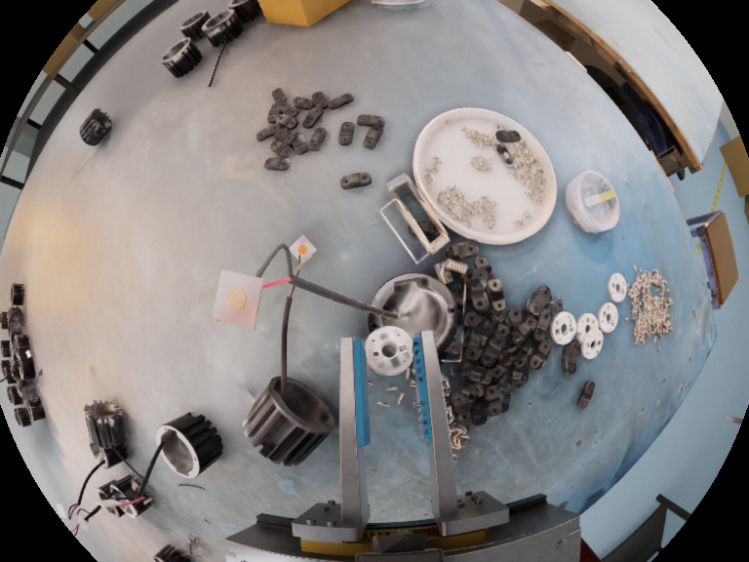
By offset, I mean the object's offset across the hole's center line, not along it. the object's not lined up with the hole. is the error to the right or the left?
to the left

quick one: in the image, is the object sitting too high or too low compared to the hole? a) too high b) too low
b

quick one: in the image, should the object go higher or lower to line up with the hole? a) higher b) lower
a
